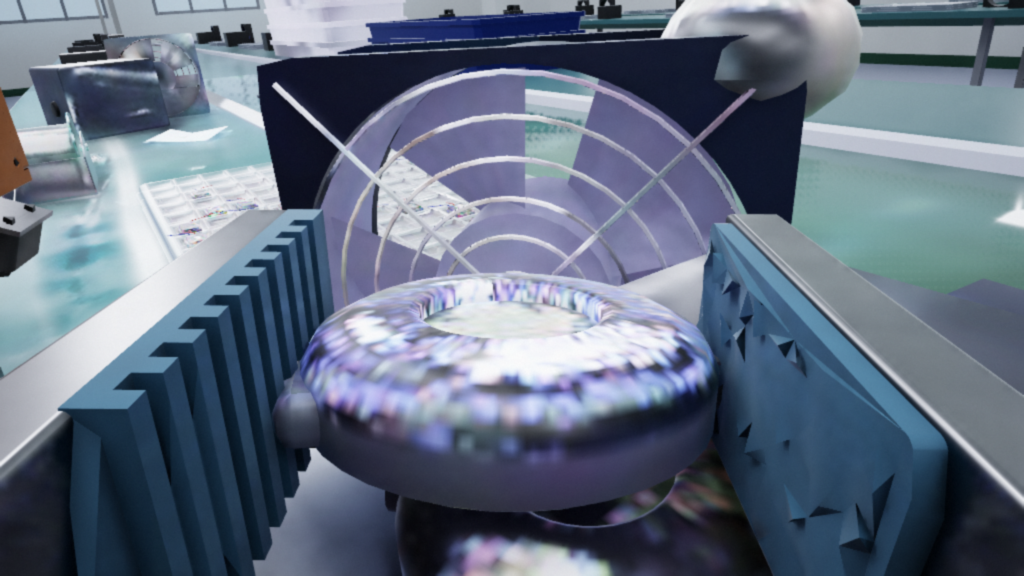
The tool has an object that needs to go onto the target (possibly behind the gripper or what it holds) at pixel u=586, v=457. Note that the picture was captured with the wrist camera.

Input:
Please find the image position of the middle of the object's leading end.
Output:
[509, 405]
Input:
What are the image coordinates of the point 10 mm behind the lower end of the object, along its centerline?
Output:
[510, 322]
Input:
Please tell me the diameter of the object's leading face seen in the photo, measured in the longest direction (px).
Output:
408 px
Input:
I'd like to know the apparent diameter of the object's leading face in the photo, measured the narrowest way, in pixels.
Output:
187 px
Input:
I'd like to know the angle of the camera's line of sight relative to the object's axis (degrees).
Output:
64°
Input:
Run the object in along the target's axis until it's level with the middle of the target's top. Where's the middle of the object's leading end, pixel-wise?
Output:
[512, 447]
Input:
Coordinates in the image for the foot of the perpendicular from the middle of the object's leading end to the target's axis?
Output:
[585, 414]
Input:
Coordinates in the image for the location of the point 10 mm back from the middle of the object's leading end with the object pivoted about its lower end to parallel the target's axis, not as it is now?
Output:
[503, 328]
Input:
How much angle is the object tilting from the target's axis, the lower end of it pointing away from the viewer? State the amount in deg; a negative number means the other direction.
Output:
-9
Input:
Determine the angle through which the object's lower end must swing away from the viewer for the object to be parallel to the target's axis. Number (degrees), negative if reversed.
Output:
9
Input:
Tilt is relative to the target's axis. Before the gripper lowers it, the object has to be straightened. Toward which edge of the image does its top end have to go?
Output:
Left
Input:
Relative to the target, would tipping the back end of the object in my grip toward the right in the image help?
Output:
No
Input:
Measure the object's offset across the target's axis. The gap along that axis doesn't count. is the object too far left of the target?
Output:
yes
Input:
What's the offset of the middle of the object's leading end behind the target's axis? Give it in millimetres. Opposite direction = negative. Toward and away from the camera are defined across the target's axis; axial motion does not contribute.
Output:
2.3
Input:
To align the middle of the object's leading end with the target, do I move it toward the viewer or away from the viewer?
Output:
Toward
